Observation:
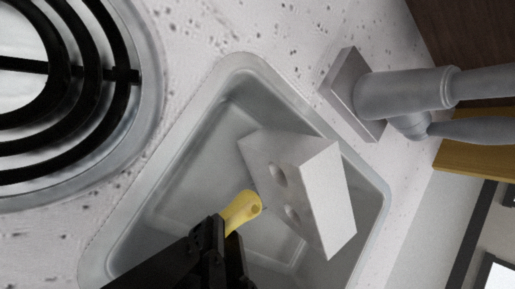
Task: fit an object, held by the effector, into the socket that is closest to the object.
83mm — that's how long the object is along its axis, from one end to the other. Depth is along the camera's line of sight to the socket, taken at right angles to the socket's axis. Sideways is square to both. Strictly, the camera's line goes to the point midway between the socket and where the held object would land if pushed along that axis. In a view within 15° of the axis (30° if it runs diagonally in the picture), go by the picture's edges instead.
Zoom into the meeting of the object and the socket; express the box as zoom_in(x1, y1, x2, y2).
zoom_in(200, 140, 300, 240)
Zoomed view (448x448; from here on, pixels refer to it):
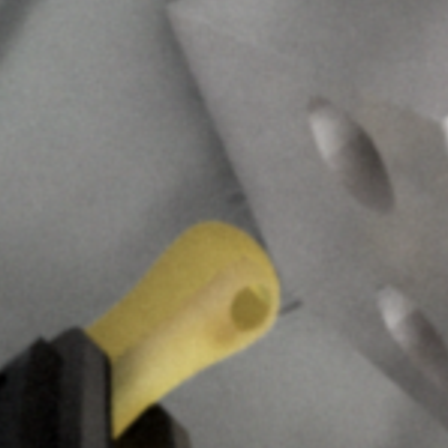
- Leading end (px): (261, 249)
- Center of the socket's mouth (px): (349, 155)
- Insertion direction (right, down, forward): [0.81, -0.46, 0.36]
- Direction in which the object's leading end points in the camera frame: [0.77, -0.56, 0.30]
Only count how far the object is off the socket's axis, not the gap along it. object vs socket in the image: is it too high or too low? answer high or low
low
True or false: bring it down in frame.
False
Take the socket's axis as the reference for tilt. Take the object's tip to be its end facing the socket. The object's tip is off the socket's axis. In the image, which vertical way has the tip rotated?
Up
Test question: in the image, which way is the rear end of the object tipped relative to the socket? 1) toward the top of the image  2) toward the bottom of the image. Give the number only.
2
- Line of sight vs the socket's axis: 69 degrees
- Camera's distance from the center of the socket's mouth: 15.5 cm
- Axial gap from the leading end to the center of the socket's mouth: 20 mm
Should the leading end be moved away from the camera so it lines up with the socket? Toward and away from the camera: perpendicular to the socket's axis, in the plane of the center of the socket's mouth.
No
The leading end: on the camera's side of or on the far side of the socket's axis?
Far side
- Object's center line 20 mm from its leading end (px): (173, 322)
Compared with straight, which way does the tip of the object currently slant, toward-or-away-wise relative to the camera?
Toward the camera
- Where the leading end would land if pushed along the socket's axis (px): (345, 192)
